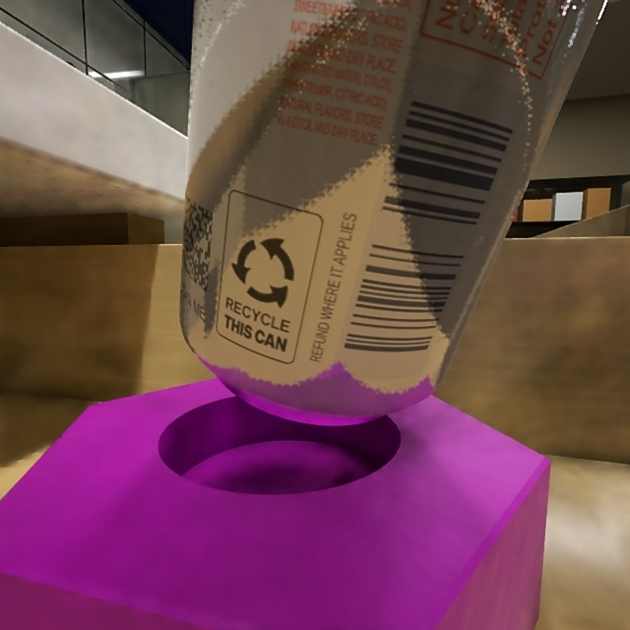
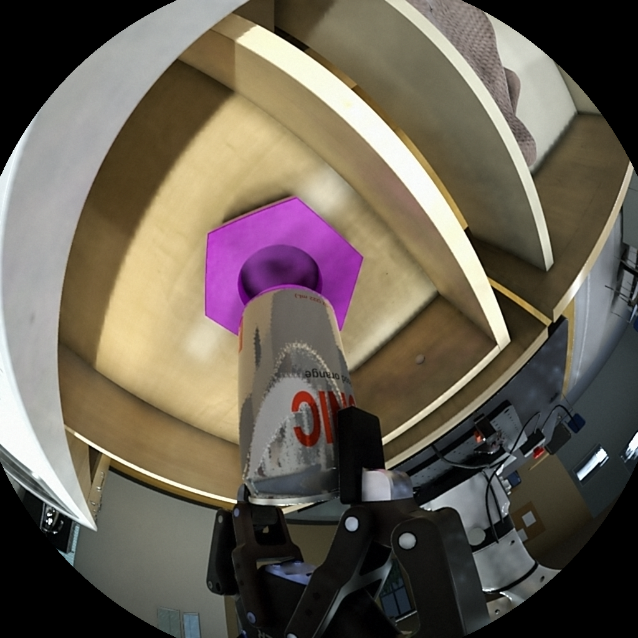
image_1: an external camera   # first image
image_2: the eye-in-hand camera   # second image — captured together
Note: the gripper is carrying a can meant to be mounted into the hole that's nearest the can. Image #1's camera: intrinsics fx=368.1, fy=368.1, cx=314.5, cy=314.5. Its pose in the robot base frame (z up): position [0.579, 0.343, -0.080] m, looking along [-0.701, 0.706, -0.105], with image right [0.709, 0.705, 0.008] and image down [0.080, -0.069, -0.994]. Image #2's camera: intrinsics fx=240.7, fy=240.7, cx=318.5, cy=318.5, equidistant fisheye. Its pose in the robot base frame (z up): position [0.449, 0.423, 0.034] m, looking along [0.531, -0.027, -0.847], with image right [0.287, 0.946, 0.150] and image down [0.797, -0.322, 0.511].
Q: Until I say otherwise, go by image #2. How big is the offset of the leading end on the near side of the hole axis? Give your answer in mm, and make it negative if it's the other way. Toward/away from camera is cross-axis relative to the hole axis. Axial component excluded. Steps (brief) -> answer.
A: Image #2: leading end at x=286, y=310, hole at x=280, y=286
Image #1: leading end at x=309, y=355, hole at x=282, y=426
Let g be the gap along the axis, d the offset away from image #2's camera, and s the offset to the right in image #2
s ≈ 3.4 mm
In image #2 it looks 15.0 mm out along the axis: 0.39 g + 0.92 d - 0.02 s = 15.0
In image #1 it looks 15.6 mm out along the axis: 0.92 g - 0.36 d + 0.14 s = 15.6
Solving: g = 19.6 mm, d = 8.1 mm
=> -8.1
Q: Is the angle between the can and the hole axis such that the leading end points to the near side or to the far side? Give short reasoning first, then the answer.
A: Leading end at x=286, y=310
50 mm back along its center line: x=294, y=386
If it were straight, that would be at x=290, y=363
The difference has a component of 28.0 px to the far side
At about 1.48 px/mm, that's 28.0 / 1.48 = 18.9 mm
Its back end leans asin(18.9 / 50) = 22° that way, so its leading end points to the near side
=> Near side
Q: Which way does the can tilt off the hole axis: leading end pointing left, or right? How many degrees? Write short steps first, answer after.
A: Leading end at x=286, y=310
50 mm back along its center line: x=294, y=386
If it were straight, that would be at x=290, y=363
The difference has a component of 2.4 px right
At about 2.07 px/mm, that's 2.4 / 2.07 = 1.2 mm
Its back end leans asin(1.2 / 50) = 1° that way, so its leading end points left
=> Left, 1°
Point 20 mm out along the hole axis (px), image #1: x=282, y=349
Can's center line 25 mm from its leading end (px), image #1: x=332, y=253
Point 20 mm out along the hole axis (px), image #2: x=280, y=299
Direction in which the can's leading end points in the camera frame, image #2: [-0.15, -0.80, 0.58]
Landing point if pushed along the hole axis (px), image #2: x=285, y=296
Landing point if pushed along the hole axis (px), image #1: x=308, y=436
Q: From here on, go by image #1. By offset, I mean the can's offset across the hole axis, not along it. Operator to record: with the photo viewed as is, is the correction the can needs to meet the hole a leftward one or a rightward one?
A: Leftward
